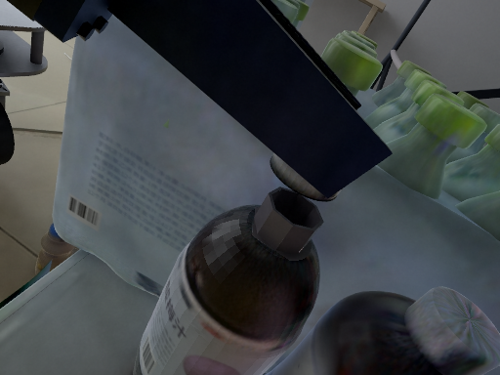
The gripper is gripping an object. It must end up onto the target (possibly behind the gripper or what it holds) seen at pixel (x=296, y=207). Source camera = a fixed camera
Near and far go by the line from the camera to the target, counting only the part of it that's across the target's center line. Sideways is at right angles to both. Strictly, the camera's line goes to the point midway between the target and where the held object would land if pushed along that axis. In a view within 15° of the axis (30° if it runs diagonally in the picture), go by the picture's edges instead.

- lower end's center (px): [304, 175]
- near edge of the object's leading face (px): [293, 190]
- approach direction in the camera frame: [-0.41, 0.74, 0.53]
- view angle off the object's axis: 64 degrees
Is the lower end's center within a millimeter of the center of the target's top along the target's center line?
no
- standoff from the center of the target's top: 12 mm
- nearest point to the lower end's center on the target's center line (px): [310, 187]
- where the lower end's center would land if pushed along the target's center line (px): [291, 195]
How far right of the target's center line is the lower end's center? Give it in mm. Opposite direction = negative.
-5
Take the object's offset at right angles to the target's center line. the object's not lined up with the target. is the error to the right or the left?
to the left
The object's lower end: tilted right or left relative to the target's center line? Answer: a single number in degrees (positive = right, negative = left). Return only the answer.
1
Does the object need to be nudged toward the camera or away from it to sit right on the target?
Toward it
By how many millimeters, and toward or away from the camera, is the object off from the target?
6 mm away from the camera.
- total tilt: 1 degree
